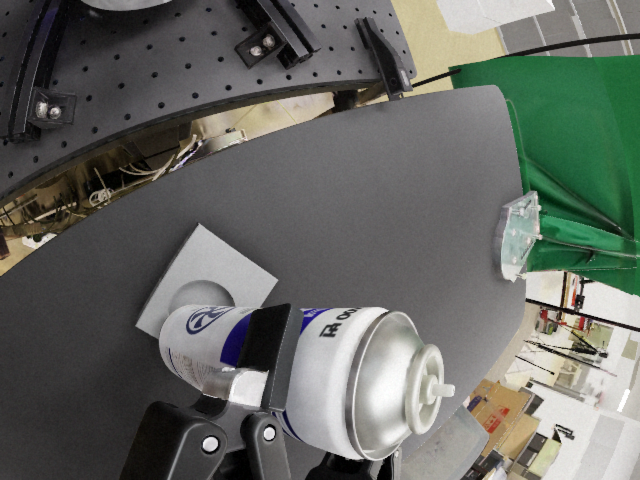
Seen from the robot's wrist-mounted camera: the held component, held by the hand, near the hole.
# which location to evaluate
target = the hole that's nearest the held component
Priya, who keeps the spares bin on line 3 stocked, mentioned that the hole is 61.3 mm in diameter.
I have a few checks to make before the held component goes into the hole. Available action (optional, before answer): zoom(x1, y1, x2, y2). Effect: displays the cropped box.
zoom(40, 110, 410, 480)
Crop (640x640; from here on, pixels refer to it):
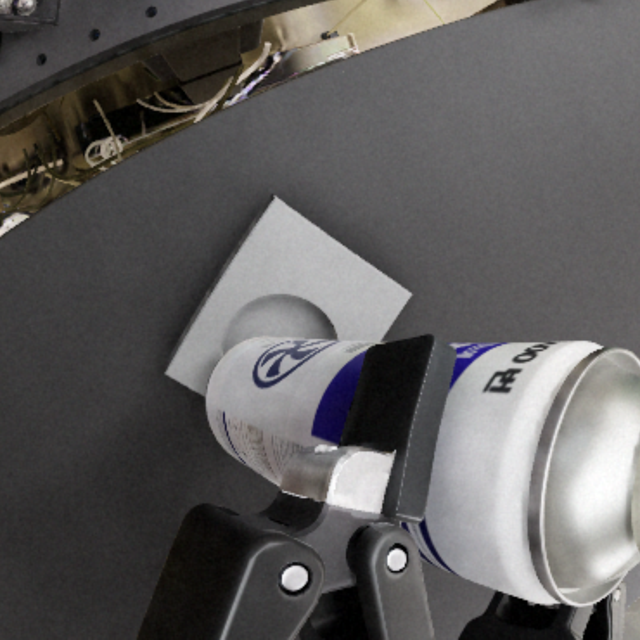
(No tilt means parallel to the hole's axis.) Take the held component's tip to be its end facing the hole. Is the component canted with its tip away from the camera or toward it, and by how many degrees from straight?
Tip away from the camera, 15°
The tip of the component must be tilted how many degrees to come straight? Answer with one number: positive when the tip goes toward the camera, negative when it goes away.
+15°
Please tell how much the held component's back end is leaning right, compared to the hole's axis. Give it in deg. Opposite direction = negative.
23
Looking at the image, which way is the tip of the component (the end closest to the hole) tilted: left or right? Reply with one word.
left
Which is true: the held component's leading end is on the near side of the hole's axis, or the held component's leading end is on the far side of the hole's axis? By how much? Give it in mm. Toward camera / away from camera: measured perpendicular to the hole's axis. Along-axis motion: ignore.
12 mm to the far side
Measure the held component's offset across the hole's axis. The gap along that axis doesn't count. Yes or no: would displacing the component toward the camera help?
Yes
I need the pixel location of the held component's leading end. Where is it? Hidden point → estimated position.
(263, 401)
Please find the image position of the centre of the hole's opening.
(280, 352)
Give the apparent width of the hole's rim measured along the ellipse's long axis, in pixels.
118
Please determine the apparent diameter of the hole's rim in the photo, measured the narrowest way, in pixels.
112
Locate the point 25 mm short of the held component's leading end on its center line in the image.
(287, 409)
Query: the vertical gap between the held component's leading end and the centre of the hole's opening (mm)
25
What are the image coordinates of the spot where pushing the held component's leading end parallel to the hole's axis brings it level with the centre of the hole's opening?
(260, 378)
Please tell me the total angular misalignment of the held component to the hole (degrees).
27
